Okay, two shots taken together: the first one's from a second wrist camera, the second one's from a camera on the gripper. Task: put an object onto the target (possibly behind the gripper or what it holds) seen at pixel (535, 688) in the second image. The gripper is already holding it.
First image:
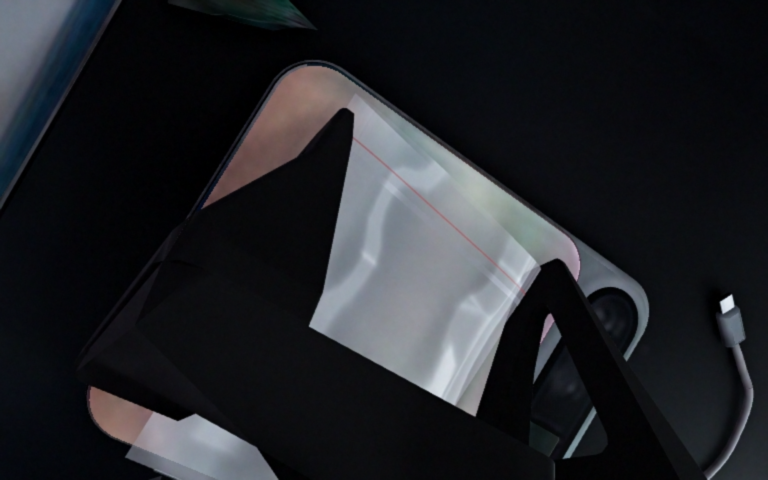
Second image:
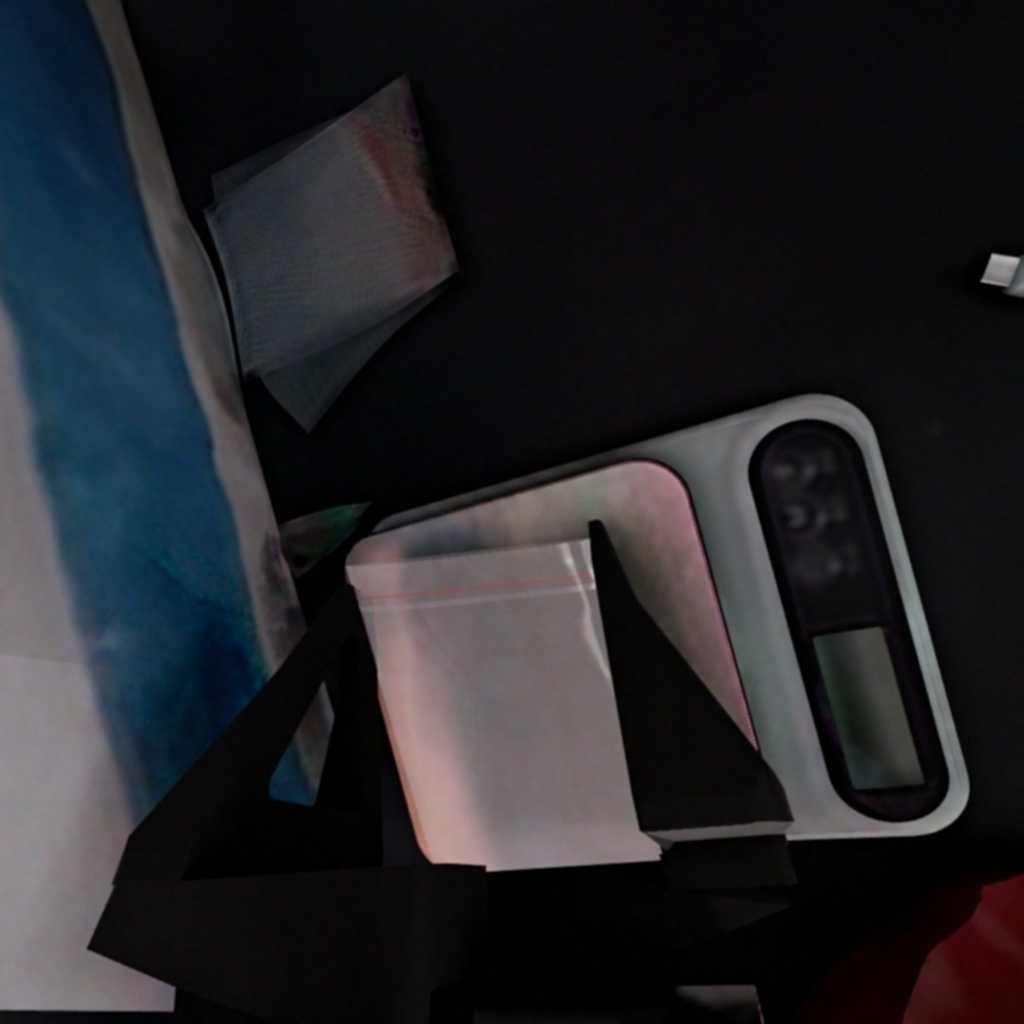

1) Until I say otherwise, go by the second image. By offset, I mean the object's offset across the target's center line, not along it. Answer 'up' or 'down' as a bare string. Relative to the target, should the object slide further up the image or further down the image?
up
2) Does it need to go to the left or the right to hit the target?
right
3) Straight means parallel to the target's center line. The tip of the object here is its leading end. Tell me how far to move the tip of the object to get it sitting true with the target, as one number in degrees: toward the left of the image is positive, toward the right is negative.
-4°
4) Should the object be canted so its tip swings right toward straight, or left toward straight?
Right
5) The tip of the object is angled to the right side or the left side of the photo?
It is angled to the left side.
